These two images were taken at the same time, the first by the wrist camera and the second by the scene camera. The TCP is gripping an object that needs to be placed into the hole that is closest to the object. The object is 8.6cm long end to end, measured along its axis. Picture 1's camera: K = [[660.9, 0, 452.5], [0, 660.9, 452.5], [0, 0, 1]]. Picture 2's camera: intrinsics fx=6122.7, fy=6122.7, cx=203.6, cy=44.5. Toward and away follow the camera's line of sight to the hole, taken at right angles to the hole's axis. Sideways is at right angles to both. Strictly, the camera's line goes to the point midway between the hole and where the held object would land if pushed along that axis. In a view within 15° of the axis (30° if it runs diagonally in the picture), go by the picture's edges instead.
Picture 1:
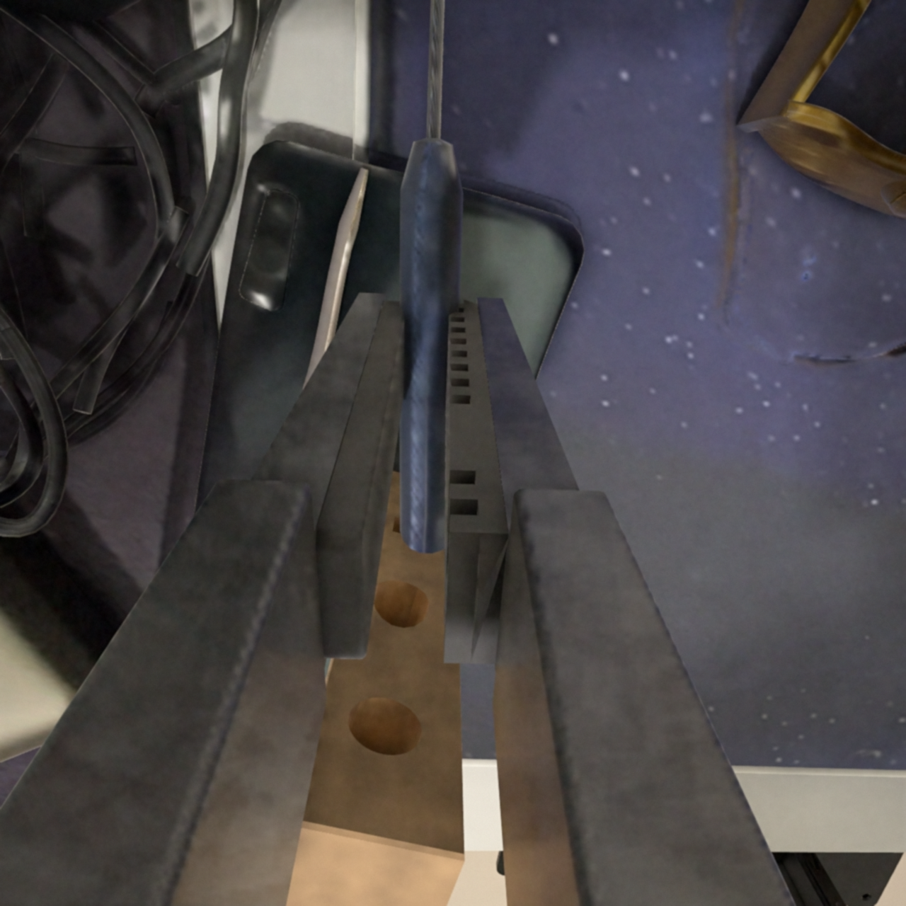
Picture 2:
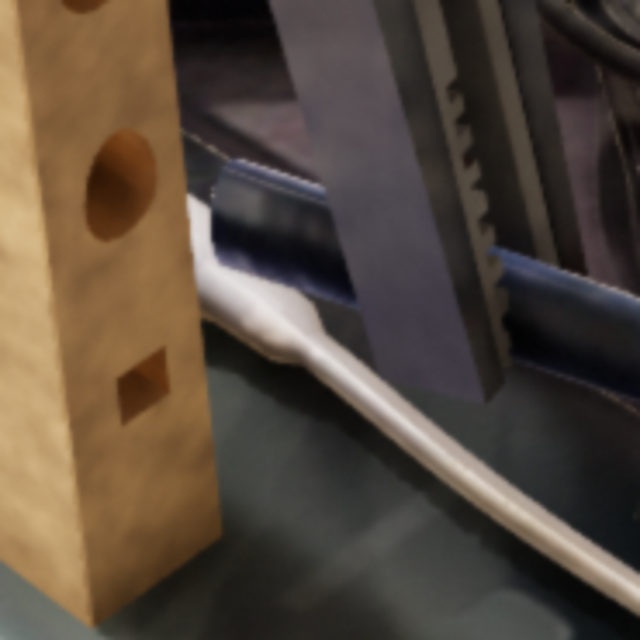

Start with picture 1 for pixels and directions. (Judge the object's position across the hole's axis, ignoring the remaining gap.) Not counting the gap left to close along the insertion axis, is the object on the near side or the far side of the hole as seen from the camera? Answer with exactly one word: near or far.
near
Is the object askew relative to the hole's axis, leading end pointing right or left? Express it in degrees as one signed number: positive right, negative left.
14
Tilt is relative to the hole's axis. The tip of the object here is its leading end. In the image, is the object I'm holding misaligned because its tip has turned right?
Yes
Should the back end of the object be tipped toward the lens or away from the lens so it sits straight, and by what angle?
Away from the lens, 3°
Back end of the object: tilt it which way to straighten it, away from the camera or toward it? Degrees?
Away from the camera, 3°
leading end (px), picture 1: x=427, y=536
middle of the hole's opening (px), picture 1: x=400, y=602
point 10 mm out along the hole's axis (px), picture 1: x=415, y=552
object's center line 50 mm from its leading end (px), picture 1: x=433, y=181
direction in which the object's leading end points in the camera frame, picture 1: [-0.03, 0.93, 0.37]
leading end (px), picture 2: x=227, y=209
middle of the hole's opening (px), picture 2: x=120, y=183
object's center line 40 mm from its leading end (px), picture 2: x=575, y=327
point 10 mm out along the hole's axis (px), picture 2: x=187, y=228
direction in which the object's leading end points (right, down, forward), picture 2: [-0.84, -0.27, 0.47]
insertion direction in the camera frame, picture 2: [-0.68, -0.43, 0.59]
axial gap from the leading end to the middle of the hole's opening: 17.0 mm
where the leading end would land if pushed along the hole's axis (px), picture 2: x=112, y=133
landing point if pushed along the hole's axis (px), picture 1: x=399, y=627
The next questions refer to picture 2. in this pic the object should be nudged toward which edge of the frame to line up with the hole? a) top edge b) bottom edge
b
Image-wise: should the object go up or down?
Down
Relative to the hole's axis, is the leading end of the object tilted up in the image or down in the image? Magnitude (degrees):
down, 13°
